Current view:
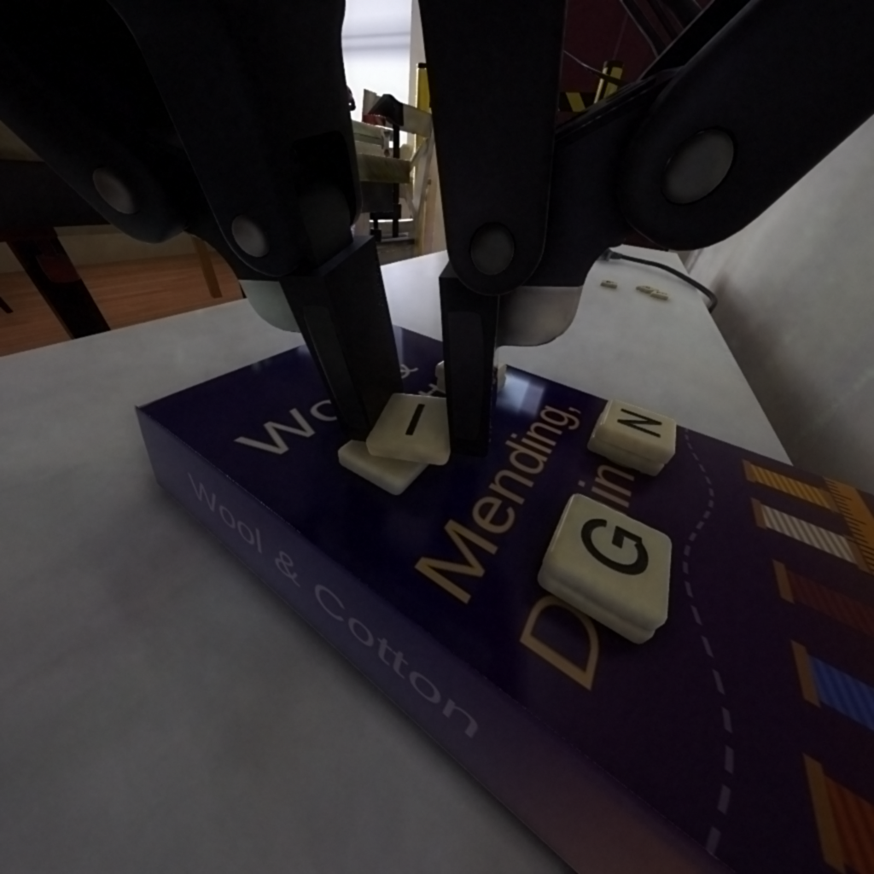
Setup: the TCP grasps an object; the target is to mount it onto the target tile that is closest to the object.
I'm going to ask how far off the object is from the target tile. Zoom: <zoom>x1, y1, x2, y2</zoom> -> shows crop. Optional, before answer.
<zoom>290, 340, 540, 590</zoom>
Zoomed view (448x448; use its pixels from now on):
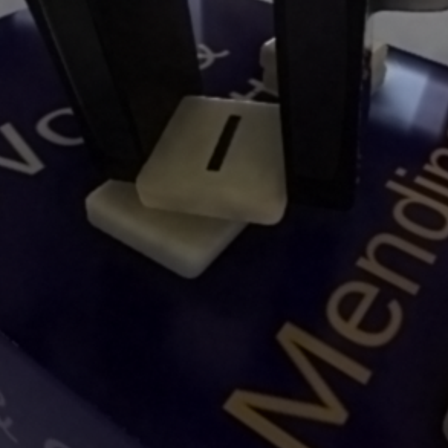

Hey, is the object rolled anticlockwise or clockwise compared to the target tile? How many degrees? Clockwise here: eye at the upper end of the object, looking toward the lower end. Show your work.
Across its lower end, its midline runs from x=163, y=156 to x=295, y=173
Matched to the target tile, that would run from x=173, y=143 to x=287, y=188
So it's rolled about 18° anticlockwise
So: 18 deg anticlockwise

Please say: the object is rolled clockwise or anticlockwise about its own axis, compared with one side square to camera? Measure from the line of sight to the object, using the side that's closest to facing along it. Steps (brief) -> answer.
Across its lower end, its midline runs from x=163, y=156 to x=295, y=173
Square to the camera, that would run from x=158, y=175 to x=295, y=154
So it's rolled about 22° clockwise
So: clockwise

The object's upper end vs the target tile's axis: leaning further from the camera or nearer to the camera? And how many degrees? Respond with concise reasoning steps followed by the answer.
Lower end at x=227, y=165
10 mm back along its center line: x=219, y=108
If it were straight, that would be at x=231, y=104
The difference has a component of 4.1 px nearer to the camera
At about 4.31 px/mm, that's 4.1 / 4.31 = 1.0 mm
Its upper end leans asin(1.0 / 10) = 6° that way, so its lower end points further from the camera
So: 6 deg nearer

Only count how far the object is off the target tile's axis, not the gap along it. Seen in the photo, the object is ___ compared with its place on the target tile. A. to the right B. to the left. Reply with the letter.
A

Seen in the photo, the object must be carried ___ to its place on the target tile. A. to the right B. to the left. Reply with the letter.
B

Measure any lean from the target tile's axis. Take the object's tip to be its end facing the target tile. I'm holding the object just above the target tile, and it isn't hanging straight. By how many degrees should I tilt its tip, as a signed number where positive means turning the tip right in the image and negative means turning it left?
-9°

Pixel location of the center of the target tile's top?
x=179, y=188

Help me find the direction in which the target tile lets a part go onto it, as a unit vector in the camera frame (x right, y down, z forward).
[-0.09, 0.77, 0.63]

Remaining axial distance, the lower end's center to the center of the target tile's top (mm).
4.0 mm

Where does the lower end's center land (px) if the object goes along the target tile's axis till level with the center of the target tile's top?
x=226, y=186
